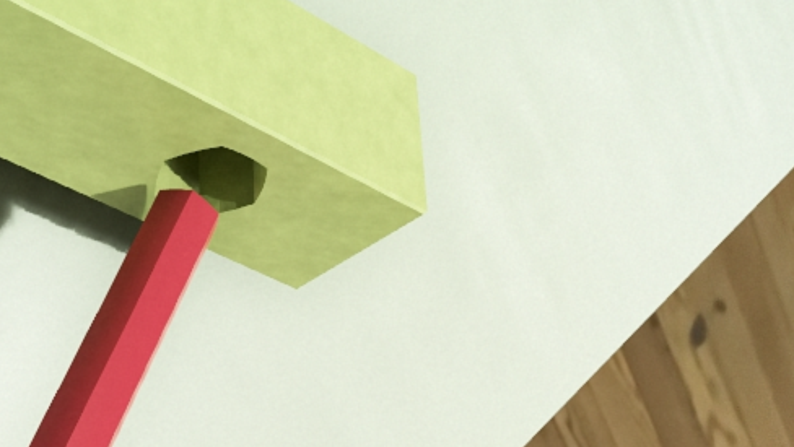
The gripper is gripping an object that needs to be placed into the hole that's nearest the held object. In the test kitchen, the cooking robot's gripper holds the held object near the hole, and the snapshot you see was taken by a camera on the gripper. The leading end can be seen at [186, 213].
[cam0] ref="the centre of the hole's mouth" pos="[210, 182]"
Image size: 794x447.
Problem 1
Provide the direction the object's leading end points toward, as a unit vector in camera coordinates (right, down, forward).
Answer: [0.38, -0.79, 0.49]

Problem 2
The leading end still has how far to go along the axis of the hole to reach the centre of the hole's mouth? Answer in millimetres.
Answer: 3 mm

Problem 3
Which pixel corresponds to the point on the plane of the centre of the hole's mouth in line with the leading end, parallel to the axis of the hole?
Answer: [186, 191]

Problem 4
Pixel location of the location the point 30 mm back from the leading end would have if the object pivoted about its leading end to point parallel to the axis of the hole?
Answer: [185, 444]

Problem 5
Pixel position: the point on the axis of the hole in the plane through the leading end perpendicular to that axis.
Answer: [210, 204]

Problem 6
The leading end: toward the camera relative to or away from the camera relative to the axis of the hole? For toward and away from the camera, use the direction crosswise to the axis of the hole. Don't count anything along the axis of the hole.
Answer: away

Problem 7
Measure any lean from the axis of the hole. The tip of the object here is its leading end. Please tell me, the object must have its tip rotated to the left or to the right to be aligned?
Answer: To the left.

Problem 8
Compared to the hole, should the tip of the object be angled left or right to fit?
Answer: Left.

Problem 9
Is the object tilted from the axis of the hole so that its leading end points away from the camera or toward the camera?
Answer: away

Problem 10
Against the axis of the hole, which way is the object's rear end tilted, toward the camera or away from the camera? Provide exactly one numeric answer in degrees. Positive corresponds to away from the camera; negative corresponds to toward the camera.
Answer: -7.7
